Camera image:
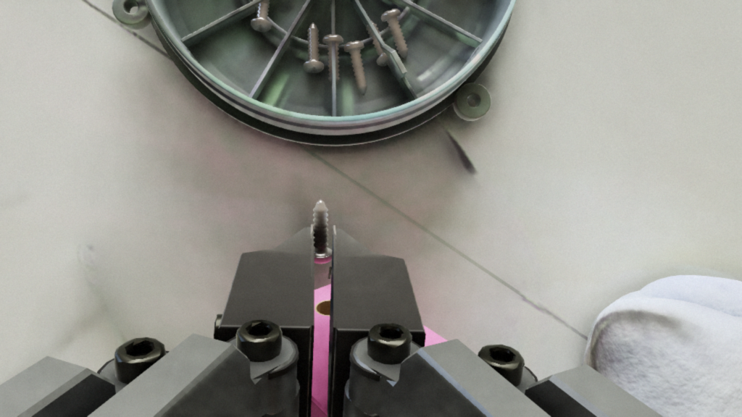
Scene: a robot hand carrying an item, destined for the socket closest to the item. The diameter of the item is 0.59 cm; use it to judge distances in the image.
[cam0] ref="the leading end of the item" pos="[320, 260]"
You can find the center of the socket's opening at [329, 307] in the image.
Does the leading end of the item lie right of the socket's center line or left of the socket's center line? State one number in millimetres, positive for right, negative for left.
-2
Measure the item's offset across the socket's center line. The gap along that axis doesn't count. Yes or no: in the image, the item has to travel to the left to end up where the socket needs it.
No
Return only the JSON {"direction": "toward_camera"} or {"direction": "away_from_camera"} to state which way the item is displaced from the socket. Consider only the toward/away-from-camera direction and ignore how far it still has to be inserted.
{"direction": "toward_camera"}
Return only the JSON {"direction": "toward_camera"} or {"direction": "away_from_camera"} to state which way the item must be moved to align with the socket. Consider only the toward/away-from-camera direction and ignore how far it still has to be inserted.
{"direction": "away_from_camera"}
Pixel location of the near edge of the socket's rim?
[330, 315]
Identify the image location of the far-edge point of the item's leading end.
[320, 254]
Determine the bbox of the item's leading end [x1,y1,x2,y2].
[307, 254, 333, 266]
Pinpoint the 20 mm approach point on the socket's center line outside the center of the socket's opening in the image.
[329, 236]
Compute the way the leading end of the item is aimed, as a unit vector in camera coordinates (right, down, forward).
[-0.03, 0.93, 0.38]
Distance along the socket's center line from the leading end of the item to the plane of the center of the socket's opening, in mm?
16 mm
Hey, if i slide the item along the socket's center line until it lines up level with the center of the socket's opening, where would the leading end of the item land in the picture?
[321, 316]
